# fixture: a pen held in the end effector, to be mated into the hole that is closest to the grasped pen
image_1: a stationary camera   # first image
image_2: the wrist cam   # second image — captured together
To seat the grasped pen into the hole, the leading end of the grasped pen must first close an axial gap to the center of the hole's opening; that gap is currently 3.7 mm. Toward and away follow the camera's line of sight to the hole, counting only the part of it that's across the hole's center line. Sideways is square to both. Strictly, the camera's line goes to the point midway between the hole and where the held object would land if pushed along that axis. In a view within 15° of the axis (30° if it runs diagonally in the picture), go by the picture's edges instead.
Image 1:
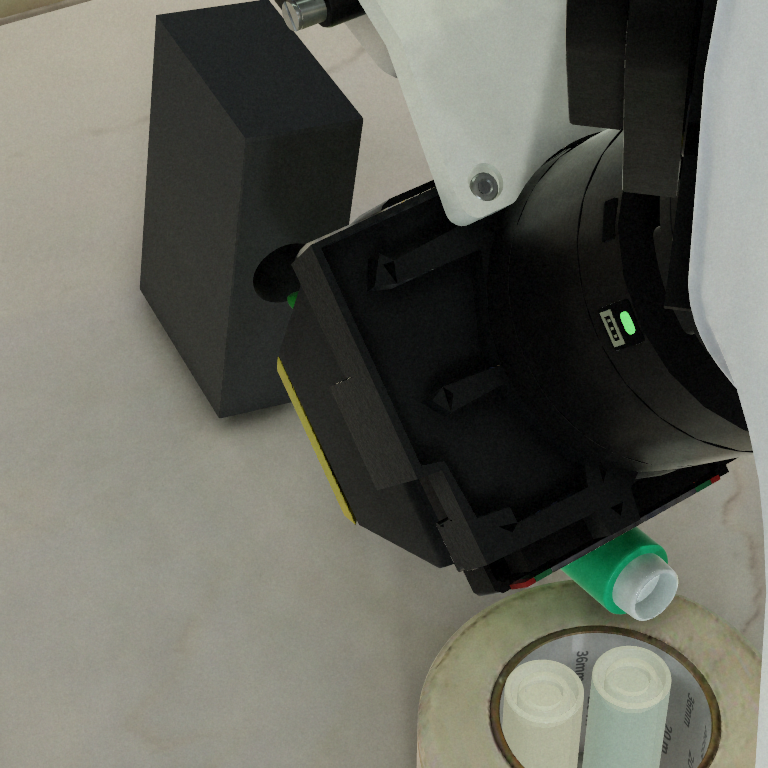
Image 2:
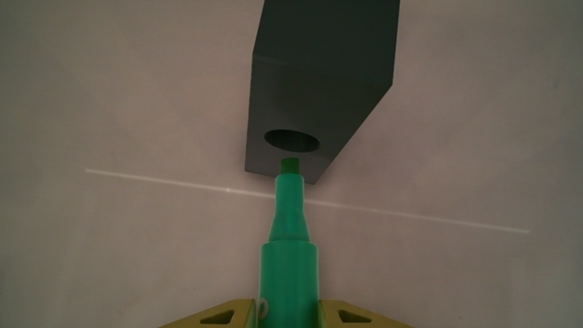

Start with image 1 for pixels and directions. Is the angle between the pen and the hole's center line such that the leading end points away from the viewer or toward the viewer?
away

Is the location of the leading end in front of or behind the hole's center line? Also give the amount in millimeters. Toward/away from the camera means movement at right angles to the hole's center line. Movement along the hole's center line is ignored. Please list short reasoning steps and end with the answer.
Image 1: leading end at [294, 294], hole at [286, 273]
Image 2: leading end at [290, 157], hole at [292, 141]
Let g be the gap along the axis, d the offset away from image 1's camera, and s the offset to the right in image 1
s ≈ -1.3 mm
In image 1 it looks 4.8 mm out along the axis: 0.71 g + 0.7 d = 4.8
In image 2 it looks 4.7 mm out along the axis: 0.93 g + 0.33 d - 0.17 s = 4.7
Solving: g = 3.7 mm, d = 3.1 mm
Answer: behind, 3.1 mm
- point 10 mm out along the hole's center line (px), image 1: [305, 299]
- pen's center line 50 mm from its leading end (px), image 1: [423, 401]
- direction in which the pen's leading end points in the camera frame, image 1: [-0.57, -0.48, 0.67]
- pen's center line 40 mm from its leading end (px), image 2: [288, 302]
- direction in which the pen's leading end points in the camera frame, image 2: [0.01, -0.90, 0.43]
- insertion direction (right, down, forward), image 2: [0.16, -0.94, 0.31]
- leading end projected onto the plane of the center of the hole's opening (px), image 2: [292, 145]
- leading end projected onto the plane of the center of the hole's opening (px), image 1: [287, 284]
